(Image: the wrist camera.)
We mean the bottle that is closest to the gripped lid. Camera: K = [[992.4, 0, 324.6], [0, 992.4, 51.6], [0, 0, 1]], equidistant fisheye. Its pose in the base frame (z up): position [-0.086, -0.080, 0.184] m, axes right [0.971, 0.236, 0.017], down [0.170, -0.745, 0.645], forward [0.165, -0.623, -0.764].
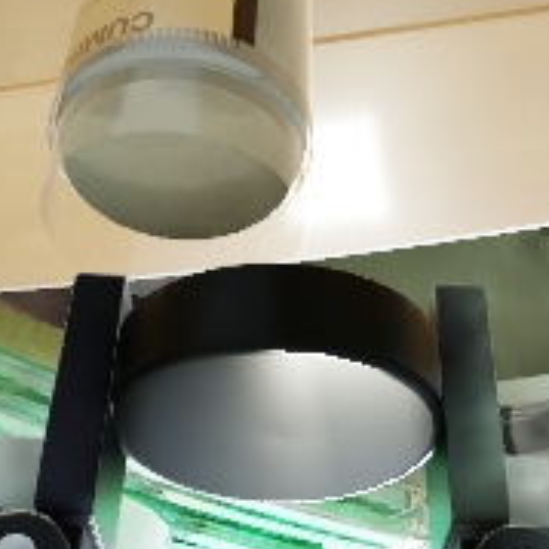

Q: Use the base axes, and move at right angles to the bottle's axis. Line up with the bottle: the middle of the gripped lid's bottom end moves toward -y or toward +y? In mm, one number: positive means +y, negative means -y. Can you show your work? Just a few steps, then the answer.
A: Move to the right ≈ -16.7 mm, along [0.99, 0.12, 0.00]
Move away from the viewer ≈ -4.0 mm, along [0.12, -0.99, 0.00]
y: -16.7 × 0.12 + -4.0 × -0.99 = 2.0 mm
=> 2.0
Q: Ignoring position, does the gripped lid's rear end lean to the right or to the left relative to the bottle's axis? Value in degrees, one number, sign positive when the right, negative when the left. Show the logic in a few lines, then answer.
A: Leading end at (278, 360)
10 mm back along its center line: (277, 421)
If it were straight, that would be at (277, 422)
The difference has a component of 0.2 px to the left
At about 7.49 px/mm, that's 0.2 / 7.49 = 0.0 mm
Its rear end leans asin(0.0 / 10) = 0° that way
=> 0
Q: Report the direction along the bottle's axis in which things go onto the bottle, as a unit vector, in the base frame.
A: [0.00, 0.00, -1.00]
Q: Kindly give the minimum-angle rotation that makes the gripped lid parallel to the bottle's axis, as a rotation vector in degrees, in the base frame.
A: [1, 0, 0]
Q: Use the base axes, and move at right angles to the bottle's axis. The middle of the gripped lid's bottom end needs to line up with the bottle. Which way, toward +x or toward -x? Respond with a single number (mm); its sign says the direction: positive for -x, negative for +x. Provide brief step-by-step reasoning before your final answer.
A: Move to the right ≈ -16.7 mm, along [0.99, 0.12, 0.00]
Move away from the viewer ≈ -4.0 mm, along [0.12, -0.99, 0.00]
x: -16.7 × 0.99 + -4.0 × 0.12 = -17.0 mm
=> 17.0
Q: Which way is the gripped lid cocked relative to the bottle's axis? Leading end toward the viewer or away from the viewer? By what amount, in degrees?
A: away, 1°
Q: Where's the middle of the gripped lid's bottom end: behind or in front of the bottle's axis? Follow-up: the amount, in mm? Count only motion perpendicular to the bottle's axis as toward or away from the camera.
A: behind, 4.0 mm
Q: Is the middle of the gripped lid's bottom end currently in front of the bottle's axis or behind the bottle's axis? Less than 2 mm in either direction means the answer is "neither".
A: behind
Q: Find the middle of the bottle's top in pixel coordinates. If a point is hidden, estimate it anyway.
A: (177, 166)
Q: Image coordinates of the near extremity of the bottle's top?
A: (178, 78)
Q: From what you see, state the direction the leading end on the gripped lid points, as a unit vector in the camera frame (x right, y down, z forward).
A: [-0.02, -0.64, 0.77]
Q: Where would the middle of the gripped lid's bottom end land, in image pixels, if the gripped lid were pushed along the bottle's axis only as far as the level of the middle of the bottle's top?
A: (280, 191)
